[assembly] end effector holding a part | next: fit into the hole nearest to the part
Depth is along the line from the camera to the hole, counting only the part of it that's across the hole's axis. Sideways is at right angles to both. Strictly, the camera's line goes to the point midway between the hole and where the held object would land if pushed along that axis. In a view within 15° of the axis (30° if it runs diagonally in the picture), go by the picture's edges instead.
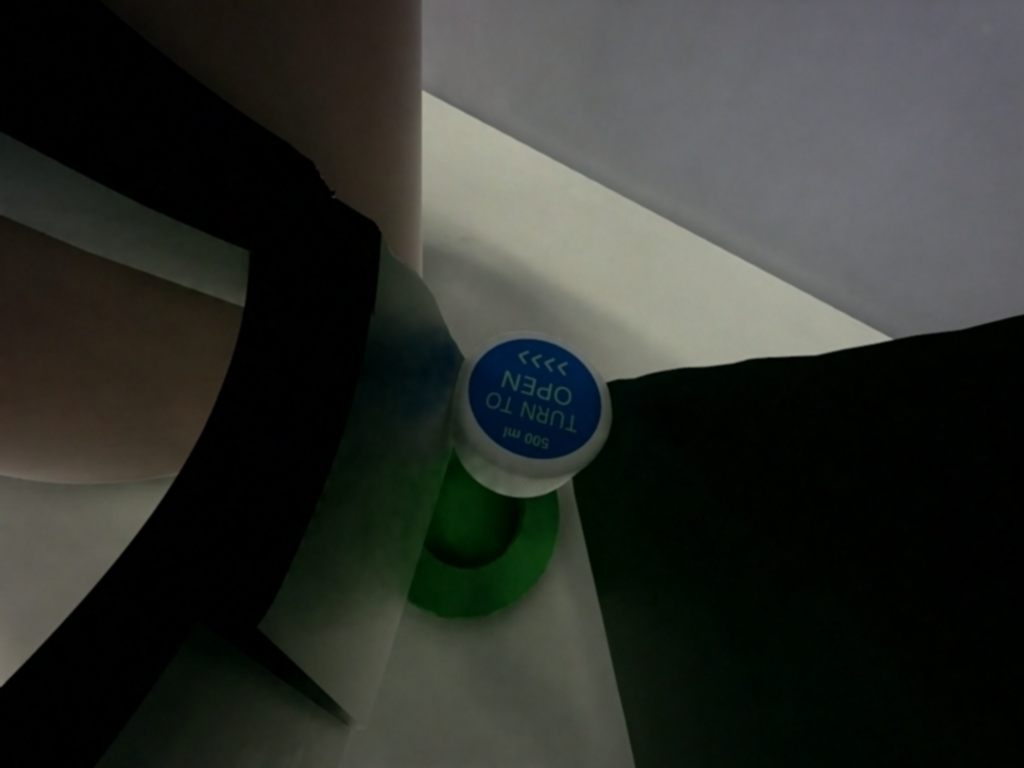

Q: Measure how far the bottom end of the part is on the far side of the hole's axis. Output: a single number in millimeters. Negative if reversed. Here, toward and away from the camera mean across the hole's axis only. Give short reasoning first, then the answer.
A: Bottom at (519, 427), hole at (471, 503)
Gap along the axis ≈ 31.6 mm
Pushed straight in, it lands at (499, 469)
Its miss has a component of 42.2 px further from the camera
Scale that way ≈ 3.39 px/mm
Offset = 42.2 / 3.39 = 12.4 mm
Answer: 12.4

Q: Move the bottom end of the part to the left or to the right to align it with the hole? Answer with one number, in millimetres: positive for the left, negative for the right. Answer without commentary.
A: 3.8

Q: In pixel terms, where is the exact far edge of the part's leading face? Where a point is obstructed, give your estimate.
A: (540, 375)

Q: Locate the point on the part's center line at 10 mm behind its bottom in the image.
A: (529, 407)

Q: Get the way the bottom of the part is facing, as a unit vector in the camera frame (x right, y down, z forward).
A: [-0.16, 0.50, 0.85]

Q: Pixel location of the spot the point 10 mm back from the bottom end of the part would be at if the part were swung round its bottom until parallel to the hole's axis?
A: (529, 406)

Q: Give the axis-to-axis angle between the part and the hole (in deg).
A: 3 deg
